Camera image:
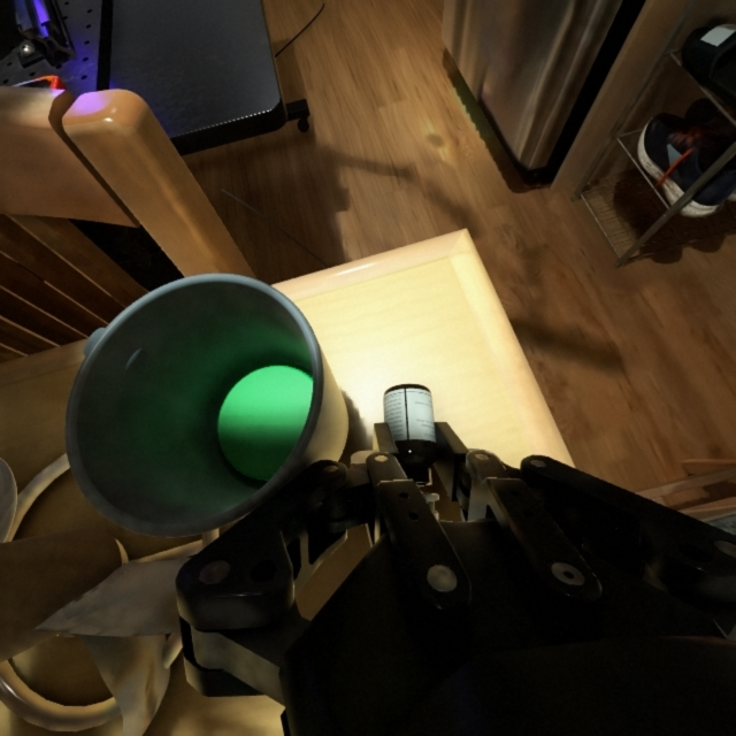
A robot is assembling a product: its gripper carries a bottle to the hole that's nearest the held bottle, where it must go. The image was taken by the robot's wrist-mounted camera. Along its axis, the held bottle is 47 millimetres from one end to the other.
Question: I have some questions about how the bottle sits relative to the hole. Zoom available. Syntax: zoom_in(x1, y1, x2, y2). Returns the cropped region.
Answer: zoom_in(290, 330, 480, 520)
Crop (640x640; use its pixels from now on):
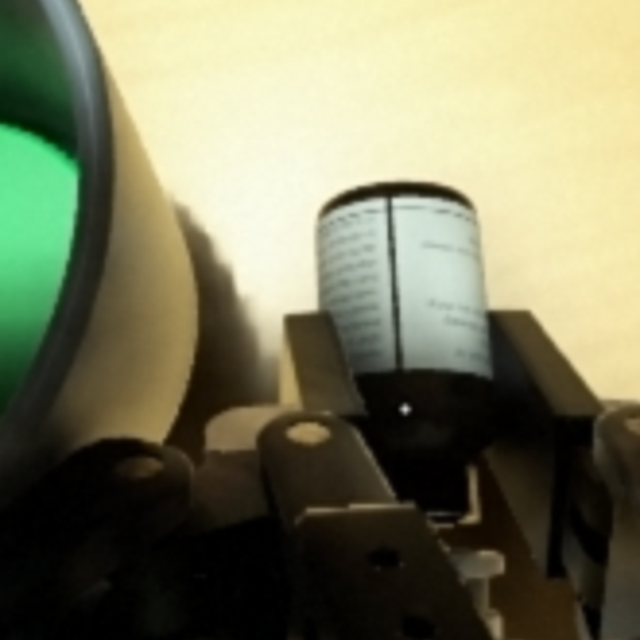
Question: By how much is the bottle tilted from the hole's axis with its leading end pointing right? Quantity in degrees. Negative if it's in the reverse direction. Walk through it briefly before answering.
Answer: Leading end at (415, 520)
30 mm back along its center line: (401, 313)
If it were straight, that would be at (409, 307)
The difference has a component of 7.8 px left
At about 6.68 px/mm, that's 7.8 / 6.68 = 1.2 mm
Its back end leans asin(1.2 / 30) = 2° that way, so its leading end points right
Answer: +2
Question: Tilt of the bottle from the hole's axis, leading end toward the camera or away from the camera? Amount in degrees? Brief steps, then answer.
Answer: If it were straight, the bottle would be seen about 89° from end-on
It's seen about 96° from end-on
Its back end leans 96 - 89 = 7° away from the camera, so its leading end points toward the camera
Answer: 7° toward
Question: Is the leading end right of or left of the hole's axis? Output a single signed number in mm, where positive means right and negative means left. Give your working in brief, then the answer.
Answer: Leading end at (415, 520), hole at (416, 552)
Gap along the axis ≈ 4.5 mm
Pushed straight in, it lands at (416, 554)
Its miss has a component of 0.4 px right
Scale that way ≈ 7.09 px/mm
Offset = 0.4 / 7.09 = 0.1 mm
Answer: +0.1
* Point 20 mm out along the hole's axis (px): (411, 410)
